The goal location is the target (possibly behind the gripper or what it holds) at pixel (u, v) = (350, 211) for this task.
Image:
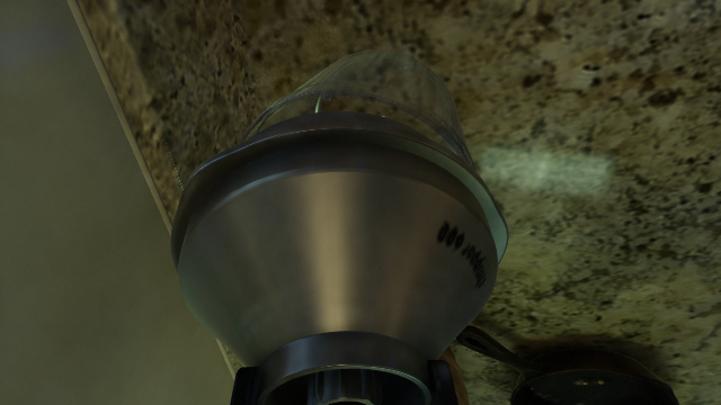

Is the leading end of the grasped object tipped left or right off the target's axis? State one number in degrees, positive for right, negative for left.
-15
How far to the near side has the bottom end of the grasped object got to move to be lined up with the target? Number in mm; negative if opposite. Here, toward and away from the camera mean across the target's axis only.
-7.5
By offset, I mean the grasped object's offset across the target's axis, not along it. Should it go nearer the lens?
No
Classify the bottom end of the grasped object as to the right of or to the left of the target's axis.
left
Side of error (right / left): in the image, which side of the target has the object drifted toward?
Left
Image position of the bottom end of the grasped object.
(340, 224)
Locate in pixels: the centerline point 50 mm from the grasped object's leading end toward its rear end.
(342, 313)
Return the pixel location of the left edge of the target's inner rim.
(235, 170)
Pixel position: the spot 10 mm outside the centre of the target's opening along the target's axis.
(346, 223)
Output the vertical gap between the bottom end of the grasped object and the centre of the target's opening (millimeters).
19.9 mm
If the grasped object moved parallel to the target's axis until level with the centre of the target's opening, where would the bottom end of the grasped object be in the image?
(349, 199)
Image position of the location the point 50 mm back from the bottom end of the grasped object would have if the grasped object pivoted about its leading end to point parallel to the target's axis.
(309, 310)
